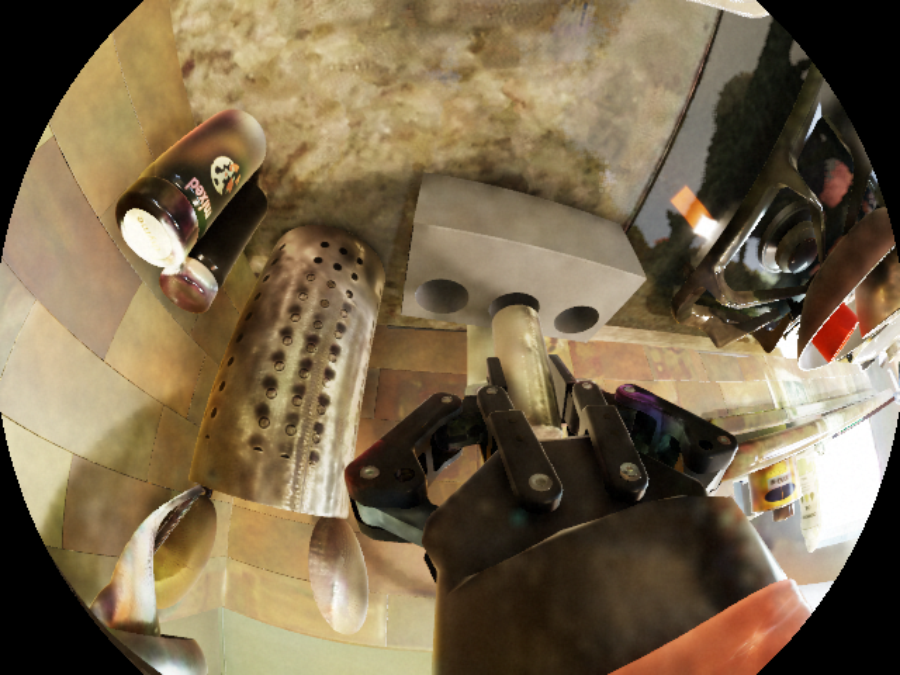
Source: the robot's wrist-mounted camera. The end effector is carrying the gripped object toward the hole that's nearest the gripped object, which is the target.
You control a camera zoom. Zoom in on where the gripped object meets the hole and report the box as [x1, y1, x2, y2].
[390, 300, 590, 500]
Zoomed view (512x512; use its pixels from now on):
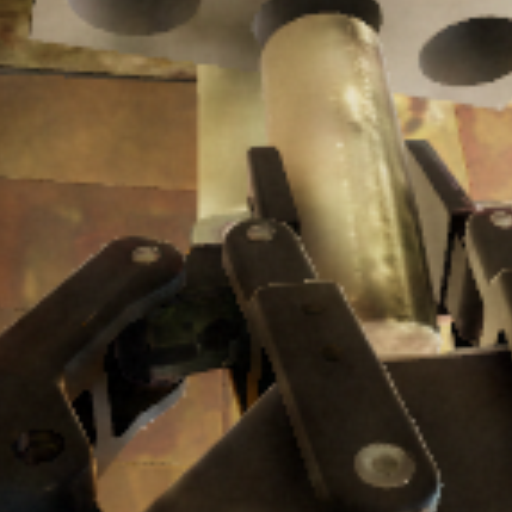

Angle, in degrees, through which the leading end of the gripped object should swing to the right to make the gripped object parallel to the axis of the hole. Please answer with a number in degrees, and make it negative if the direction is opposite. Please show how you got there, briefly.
Leading end at [321, 58]
50 mm back along its center line: [347, 230]
If it were straight, that would be at [338, 251]
The difference has a component of 10.7 px to the right
At about 4.82 px/mm, that's 10.7 / 4.82 = 2.2 mm
Its back end leans asin(2.2 / 50) = 3° that way, so its leading end points to the left
So: 3

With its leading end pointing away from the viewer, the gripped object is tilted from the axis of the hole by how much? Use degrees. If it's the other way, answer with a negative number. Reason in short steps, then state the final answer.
If it were straight, the gripped object would be seen about 55° from end-on
It's seen about 45° from end-on
Its back end leans 55 - 45 = 10° toward the viewer, so its leading end points away from the viewer
So: 10

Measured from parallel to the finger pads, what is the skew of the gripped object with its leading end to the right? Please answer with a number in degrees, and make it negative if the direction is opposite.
1
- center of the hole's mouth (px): [318, 24]
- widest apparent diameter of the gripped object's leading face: 122 px
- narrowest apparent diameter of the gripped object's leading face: 87 px
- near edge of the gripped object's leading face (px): [315, 12]
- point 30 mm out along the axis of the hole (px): [329, 131]
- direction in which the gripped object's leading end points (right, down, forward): [0.03, -0.72, 0.69]
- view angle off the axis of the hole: 52 deg
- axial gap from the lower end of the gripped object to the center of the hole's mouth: 7.0 mm
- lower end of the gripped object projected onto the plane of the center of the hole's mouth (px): [318, 35]
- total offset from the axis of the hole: 4.1 mm
